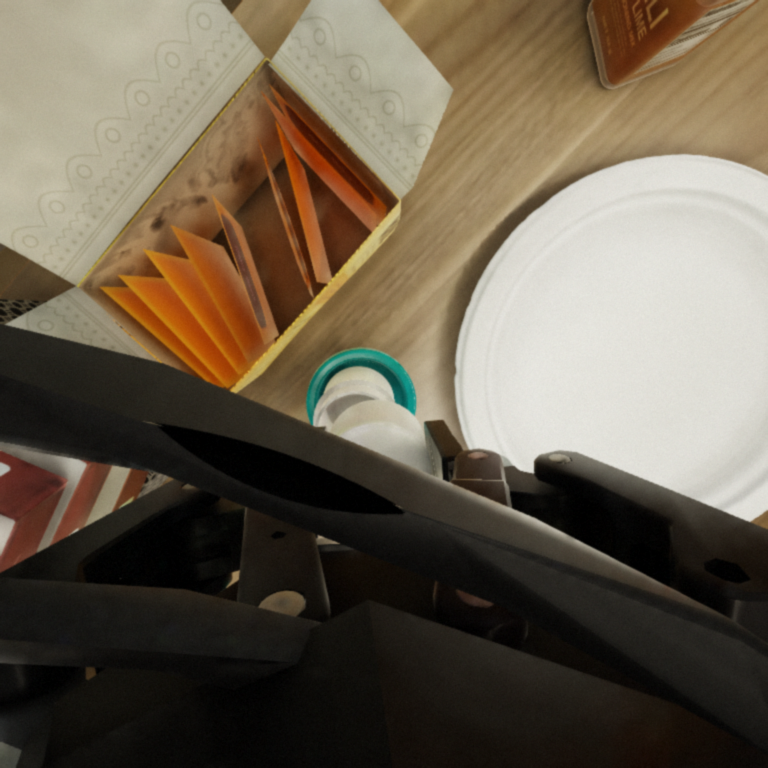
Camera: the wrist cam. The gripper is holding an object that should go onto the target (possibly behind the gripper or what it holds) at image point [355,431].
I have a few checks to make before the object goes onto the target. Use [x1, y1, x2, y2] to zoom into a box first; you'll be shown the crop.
[270, 320, 490, 540]
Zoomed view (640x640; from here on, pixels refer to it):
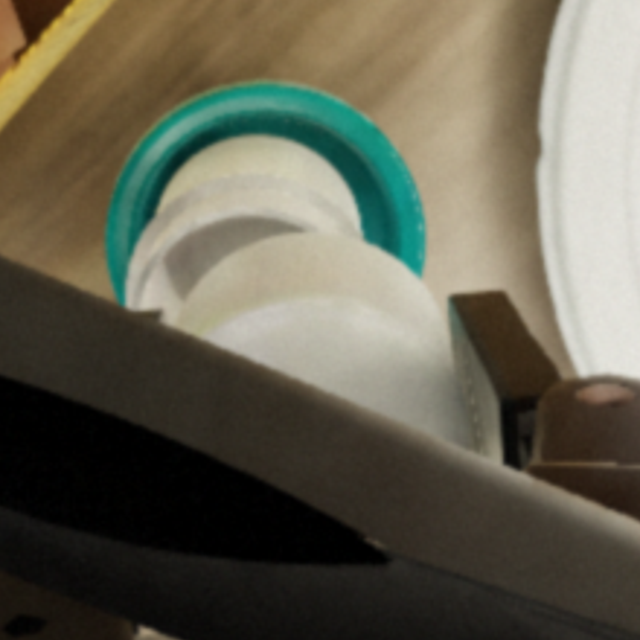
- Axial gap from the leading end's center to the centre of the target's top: 9.4 mm
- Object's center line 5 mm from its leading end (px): (310, 382)
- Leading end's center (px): (309, 362)
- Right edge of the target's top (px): (370, 331)
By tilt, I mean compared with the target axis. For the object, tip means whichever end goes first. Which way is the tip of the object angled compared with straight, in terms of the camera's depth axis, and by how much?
Toward the camera, 7°
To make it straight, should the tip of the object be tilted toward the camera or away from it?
The tip should be tilted 7° away from the camera.
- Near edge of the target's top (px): (255, 206)
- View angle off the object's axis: 27 degrees
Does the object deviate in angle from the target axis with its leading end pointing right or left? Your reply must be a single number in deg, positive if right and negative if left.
-1
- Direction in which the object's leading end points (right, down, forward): [-0.04, -0.32, 0.95]
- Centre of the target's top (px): (249, 325)
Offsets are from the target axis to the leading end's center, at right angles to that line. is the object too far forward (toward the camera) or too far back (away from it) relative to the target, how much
too far back, 1.1 mm
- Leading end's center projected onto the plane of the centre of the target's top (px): (309, 337)
